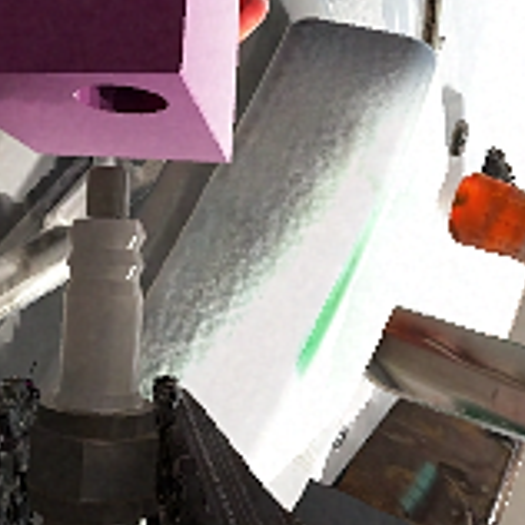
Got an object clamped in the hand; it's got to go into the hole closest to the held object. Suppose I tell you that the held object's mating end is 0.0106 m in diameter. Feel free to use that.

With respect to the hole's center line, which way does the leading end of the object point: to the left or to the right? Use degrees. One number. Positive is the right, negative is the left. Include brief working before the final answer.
Leading end at (109, 167)
30 mm back along its center line: (98, 388)
If it were straight, that would be at (81, 390)
The difference has a component of 16.8 px to the right
At about 7.48 px/mm, that's 16.8 / 7.48 = 2.2 mm
Its back end leans asin(2.2 / 30) = 4° that way, so its leading end points to the left
So: -4

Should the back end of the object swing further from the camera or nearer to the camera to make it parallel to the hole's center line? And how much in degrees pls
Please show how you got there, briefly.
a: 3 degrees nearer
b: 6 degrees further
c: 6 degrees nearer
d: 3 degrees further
If it were straight, the object would be seen about 78° from end-on
It's seen about 84° from end-on
Its back end leans 84 - 78 = 6° further from the camera, so its leading end points nearer to the camera
So: c

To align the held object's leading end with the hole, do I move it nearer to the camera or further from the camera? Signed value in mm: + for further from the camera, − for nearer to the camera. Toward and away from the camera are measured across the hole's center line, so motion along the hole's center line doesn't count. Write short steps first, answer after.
Leading end at (109, 167), hole at (121, 100)
Gap along the axis ≈ 7.4 mm
Pushed straight in, it lands at (114, 115)
Its miss has a component of 16.1 px further from the camera
Scale that way ≈ 2.13 px/mm
Offset = 16.1 / 2.13 = 7.6 mm
So: -7.6

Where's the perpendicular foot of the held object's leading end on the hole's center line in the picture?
(114, 156)
